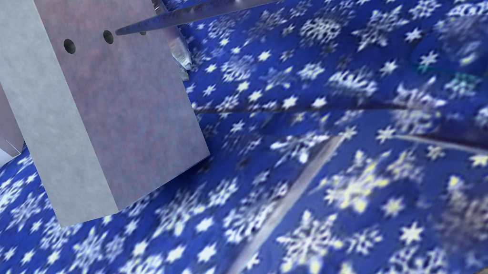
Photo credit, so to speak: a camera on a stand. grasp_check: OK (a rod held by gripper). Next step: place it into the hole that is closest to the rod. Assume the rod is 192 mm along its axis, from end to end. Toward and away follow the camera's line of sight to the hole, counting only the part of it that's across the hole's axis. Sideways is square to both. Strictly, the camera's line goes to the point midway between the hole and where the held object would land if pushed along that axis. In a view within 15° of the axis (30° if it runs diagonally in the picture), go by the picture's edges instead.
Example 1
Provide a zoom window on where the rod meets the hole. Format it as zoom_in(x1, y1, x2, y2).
zoom_in(100, 0, 210, 110)
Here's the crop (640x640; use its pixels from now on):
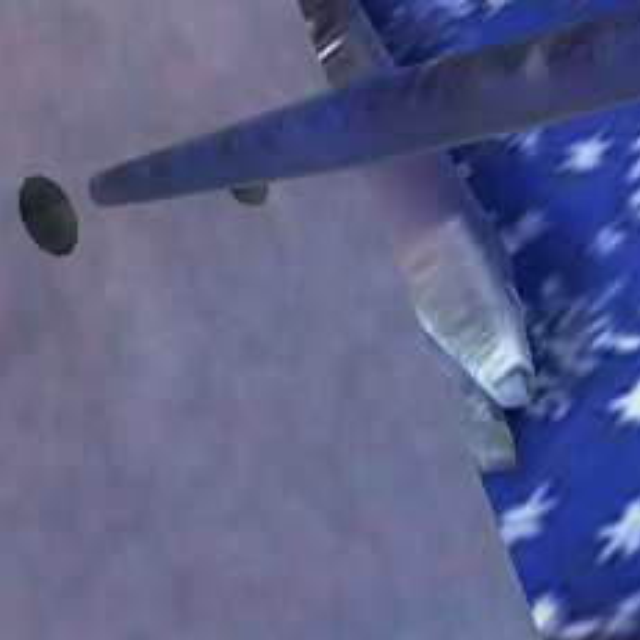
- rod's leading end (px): [95, 191]
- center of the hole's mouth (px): [48, 215]
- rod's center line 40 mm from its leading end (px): [468, 95]
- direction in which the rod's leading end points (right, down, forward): [-0.63, 0.01, 0.77]
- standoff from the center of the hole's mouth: 4 mm
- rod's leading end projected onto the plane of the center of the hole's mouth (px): [46, 213]

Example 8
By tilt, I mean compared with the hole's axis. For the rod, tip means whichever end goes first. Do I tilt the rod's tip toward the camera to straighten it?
Yes.

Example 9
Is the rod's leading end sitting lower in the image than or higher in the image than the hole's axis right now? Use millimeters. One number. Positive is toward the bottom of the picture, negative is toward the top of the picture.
0

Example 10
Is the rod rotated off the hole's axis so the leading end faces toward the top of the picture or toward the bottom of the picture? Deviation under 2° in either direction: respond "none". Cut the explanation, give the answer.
up

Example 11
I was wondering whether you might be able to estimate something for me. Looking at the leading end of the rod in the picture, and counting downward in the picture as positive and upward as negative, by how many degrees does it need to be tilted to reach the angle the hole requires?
+5°

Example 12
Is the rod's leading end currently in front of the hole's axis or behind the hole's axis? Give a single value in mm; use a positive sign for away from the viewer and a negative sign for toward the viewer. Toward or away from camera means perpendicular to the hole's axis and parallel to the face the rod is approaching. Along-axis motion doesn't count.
0
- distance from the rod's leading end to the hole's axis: 0 mm
